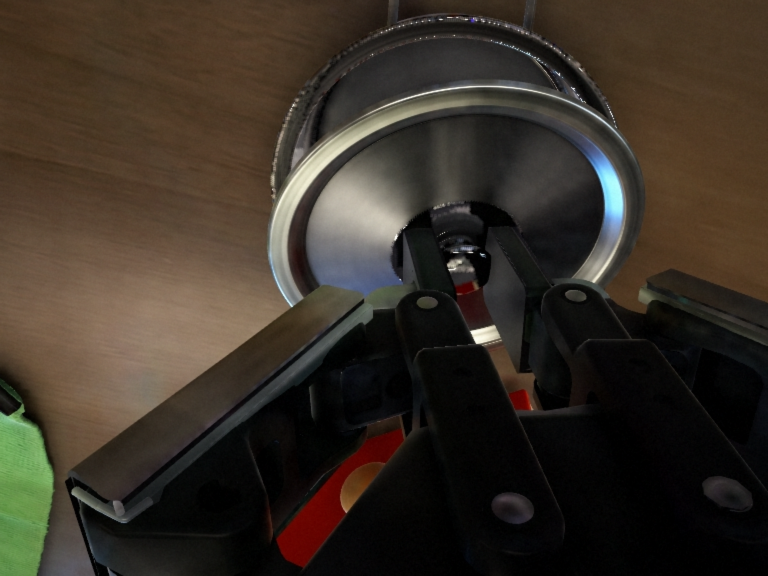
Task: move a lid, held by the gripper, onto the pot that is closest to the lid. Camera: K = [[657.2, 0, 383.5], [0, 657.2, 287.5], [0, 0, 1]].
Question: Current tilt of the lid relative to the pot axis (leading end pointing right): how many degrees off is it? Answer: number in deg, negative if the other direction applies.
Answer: -5
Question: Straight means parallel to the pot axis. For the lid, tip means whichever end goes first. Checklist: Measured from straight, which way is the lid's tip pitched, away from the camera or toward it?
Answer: The tip is pitched 13° toward the camera.
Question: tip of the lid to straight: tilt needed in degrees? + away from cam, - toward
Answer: +13°
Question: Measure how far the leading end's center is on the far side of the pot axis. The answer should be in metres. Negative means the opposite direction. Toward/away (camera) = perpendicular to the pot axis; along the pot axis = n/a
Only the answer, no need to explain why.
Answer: +0.004
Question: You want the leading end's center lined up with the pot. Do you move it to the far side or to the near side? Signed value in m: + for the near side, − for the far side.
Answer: +0.004
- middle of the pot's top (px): (444, 199)
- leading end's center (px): (454, 241)
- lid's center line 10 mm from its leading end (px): (460, 268)
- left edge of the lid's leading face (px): (300, 265)
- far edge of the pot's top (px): (455, 333)
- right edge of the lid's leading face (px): (611, 216)
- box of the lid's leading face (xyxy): [297, 105, 612, 336]
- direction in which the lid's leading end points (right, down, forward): [-0.08, -0.74, 0.66]
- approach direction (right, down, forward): [0.04, -0.59, 0.81]
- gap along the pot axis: 0.016 m
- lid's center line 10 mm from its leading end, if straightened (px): (456, 262)
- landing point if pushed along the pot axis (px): (451, 211)
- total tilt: 14°
